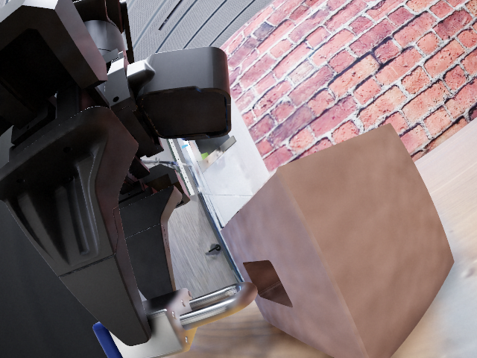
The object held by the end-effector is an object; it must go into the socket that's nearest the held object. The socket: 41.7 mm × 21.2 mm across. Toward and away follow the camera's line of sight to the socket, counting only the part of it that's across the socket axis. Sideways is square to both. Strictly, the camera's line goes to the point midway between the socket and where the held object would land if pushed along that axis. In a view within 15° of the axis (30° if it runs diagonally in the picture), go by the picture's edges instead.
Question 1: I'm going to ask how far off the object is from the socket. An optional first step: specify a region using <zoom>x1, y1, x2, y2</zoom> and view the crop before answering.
<zoom>80, 128, 310, 358</zoom>
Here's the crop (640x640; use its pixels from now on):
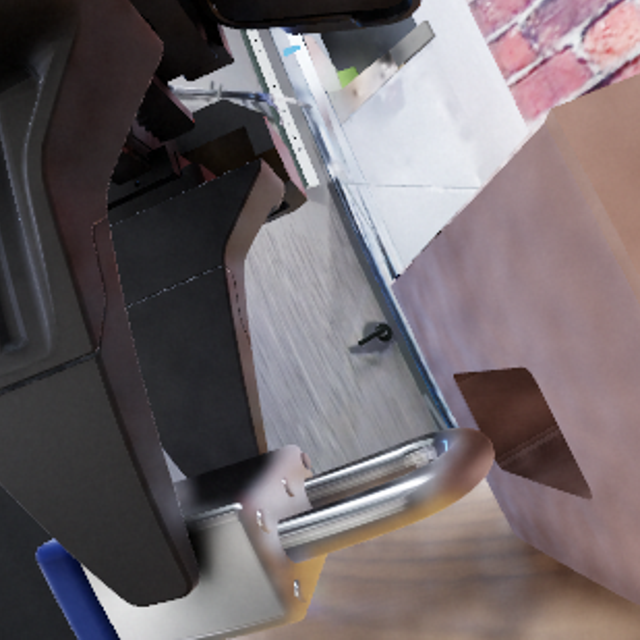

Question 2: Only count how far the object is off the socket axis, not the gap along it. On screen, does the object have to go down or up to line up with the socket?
Up

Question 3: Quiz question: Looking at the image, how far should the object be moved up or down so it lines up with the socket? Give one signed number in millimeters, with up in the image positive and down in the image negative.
+0.6 mm

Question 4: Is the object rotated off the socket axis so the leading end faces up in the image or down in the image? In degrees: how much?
5° down

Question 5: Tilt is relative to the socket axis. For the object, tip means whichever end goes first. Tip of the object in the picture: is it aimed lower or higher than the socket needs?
lower

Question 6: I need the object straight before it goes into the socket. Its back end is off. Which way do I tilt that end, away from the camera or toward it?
Toward the camera.

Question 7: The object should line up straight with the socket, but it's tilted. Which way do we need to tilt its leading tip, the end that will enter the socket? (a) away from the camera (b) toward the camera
a

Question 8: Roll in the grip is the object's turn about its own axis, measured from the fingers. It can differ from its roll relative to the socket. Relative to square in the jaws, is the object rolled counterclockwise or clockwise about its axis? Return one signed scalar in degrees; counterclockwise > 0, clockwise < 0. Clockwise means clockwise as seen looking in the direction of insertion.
-4

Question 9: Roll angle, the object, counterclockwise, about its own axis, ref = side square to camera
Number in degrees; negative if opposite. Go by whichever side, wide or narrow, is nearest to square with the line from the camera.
-15

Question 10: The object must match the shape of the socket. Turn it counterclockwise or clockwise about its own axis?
counterclockwise

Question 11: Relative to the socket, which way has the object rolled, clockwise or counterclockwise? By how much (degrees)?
3° clockwise
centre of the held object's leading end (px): (491, 443)
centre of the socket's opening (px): (511, 428)
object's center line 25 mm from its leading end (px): (346, 501)
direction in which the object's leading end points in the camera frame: [0.92, -0.38, 0.14]
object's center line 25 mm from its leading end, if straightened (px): (348, 514)
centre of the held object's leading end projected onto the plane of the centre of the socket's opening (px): (513, 431)
